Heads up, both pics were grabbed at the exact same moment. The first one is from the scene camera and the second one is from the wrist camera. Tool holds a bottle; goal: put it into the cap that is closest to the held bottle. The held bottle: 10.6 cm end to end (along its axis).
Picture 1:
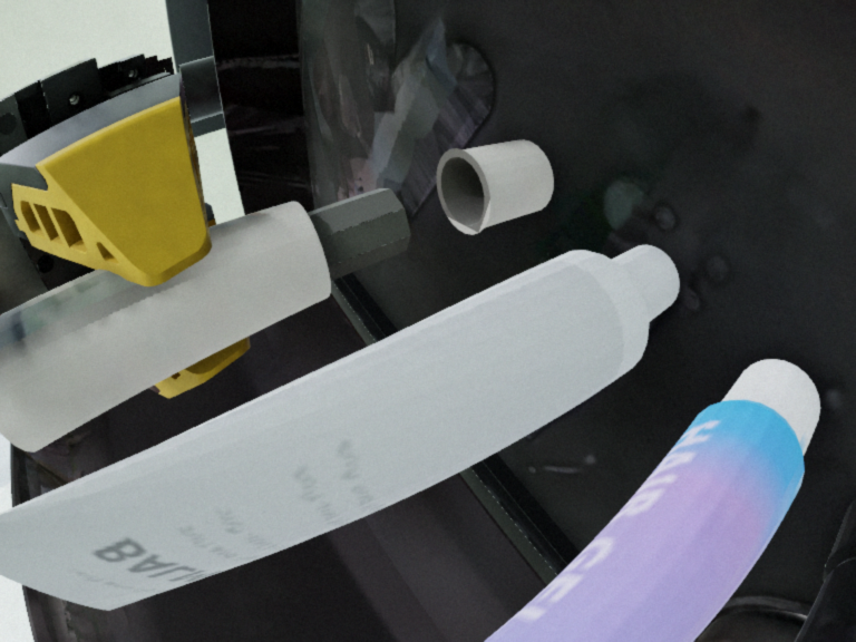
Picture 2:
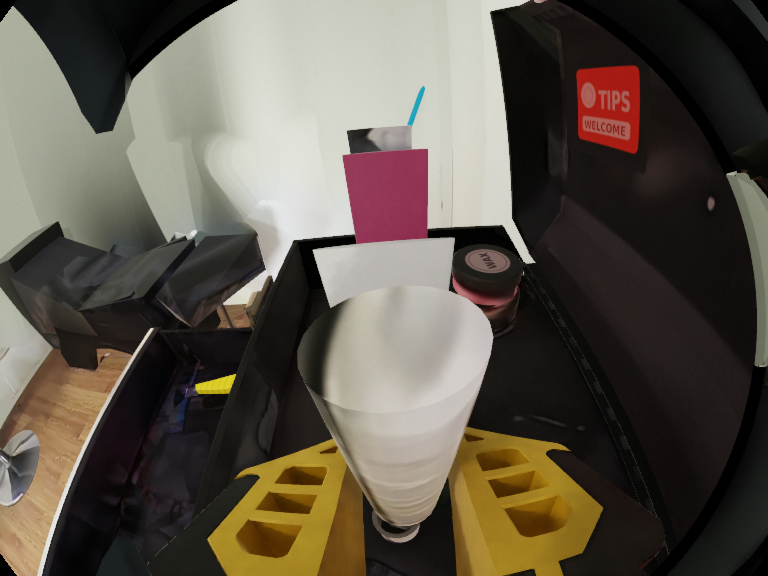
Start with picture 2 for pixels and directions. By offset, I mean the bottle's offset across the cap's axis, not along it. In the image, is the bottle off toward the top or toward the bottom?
Bottom
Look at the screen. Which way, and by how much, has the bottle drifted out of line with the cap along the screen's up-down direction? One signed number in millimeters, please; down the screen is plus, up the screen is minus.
+2.6 mm
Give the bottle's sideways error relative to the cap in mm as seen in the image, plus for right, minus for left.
+4.1 mm
